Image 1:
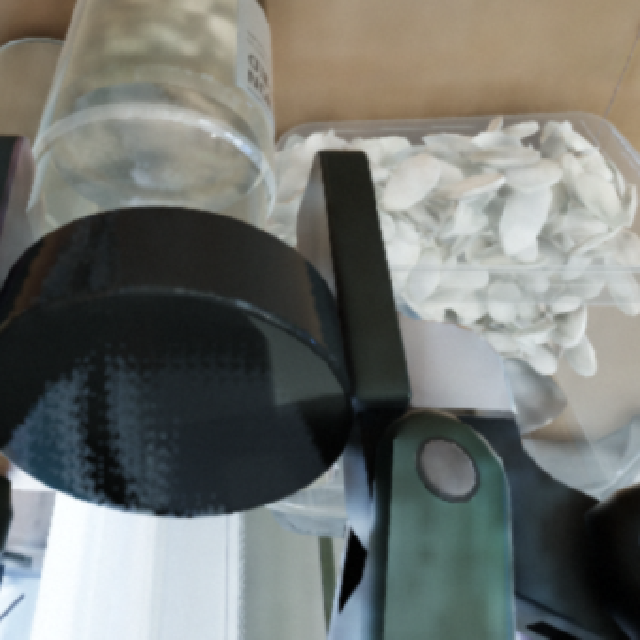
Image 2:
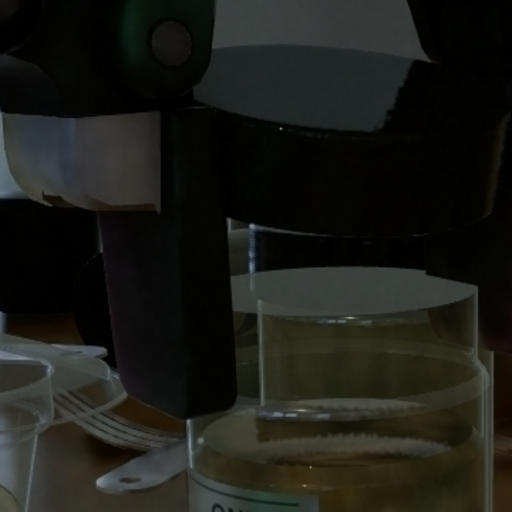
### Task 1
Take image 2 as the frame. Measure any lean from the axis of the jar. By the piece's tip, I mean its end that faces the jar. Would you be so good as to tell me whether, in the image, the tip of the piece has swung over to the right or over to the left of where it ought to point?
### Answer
It has swung 6° over to the left.

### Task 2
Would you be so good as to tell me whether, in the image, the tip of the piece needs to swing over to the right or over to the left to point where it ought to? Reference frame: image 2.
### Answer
It needs to swing 6° over to the right.

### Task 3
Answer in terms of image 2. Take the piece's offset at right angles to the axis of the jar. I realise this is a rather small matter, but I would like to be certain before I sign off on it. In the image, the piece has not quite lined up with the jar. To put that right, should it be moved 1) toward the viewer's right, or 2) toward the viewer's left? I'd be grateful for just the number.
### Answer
1

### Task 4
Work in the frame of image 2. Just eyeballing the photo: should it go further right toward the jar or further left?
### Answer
It should go further right.

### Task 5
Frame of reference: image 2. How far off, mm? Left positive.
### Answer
0.6 mm

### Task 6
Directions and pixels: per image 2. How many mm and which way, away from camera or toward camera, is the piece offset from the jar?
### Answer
9.8 mm toward the camera.

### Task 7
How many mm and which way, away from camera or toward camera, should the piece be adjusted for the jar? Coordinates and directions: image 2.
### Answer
9.8 mm away from the camera.

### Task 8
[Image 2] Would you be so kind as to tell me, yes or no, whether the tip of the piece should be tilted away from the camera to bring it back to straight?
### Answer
No
